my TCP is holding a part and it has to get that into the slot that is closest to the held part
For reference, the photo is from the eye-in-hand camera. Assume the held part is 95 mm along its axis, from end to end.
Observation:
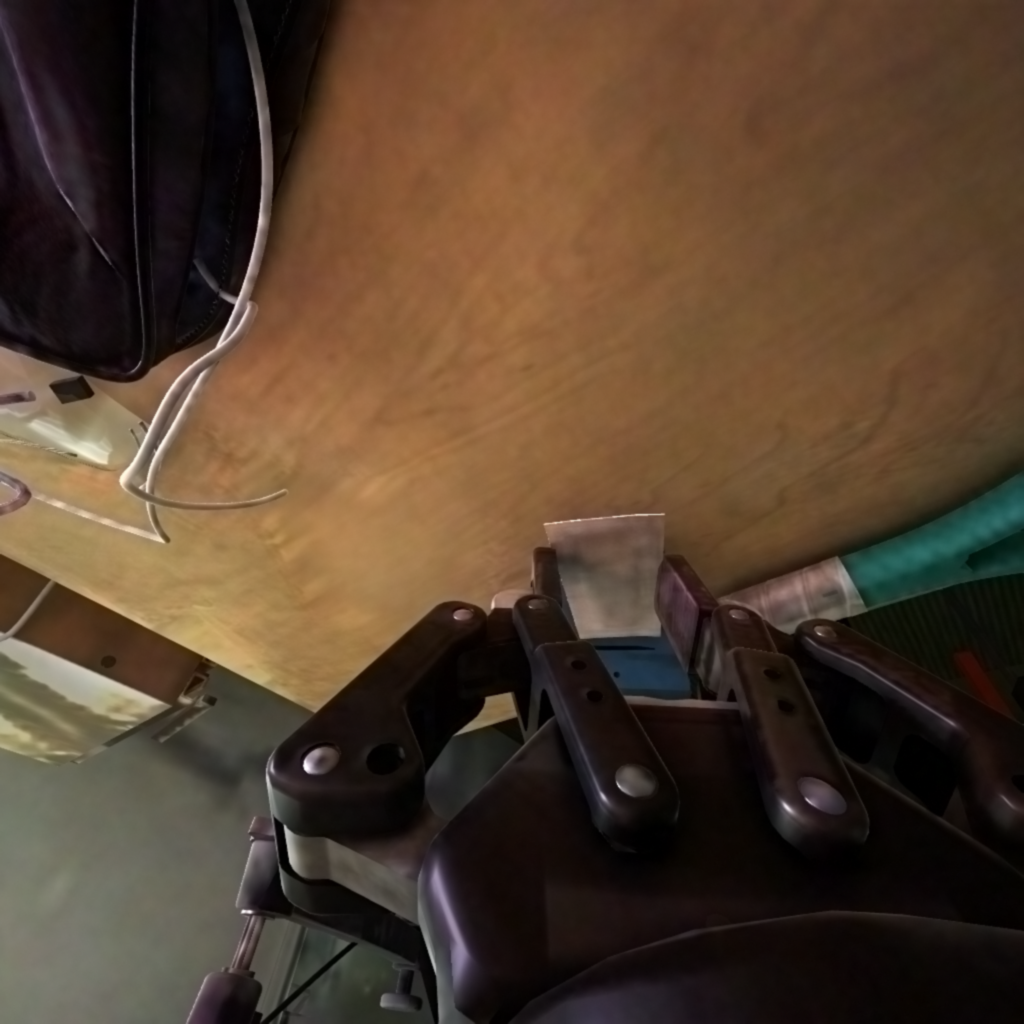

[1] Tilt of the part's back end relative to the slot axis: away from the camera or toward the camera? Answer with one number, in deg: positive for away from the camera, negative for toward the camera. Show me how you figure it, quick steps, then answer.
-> If it were straight, the part would be seen about 35° from end-on
It's seen about 21° from end-on
Its back end leans 35 - 21 = 14° toward the camera, so its leading end points away from the camera
Answer: -14
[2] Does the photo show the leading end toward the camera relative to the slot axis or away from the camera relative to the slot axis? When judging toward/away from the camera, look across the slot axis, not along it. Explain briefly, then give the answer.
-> Leading end at (619, 636), slot at (614, 648)
Gap along the axis ≈ 13.3 mm
Pushed straight in, it lands at (618, 653)
Its miss has a component of 4.8 px toward the camera
Scale that way ≈ 1.84 px/mm
Offset = 4.8 / 1.84 = 2.6 mm
Answer: toward
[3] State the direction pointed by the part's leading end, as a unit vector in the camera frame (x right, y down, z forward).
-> [0.23, 0.57, 0.79]
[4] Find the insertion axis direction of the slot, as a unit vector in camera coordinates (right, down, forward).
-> [0.10, 0.75, 0.66]
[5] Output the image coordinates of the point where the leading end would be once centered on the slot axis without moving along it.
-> (616, 631)
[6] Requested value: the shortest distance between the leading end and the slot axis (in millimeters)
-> 3.1 mm
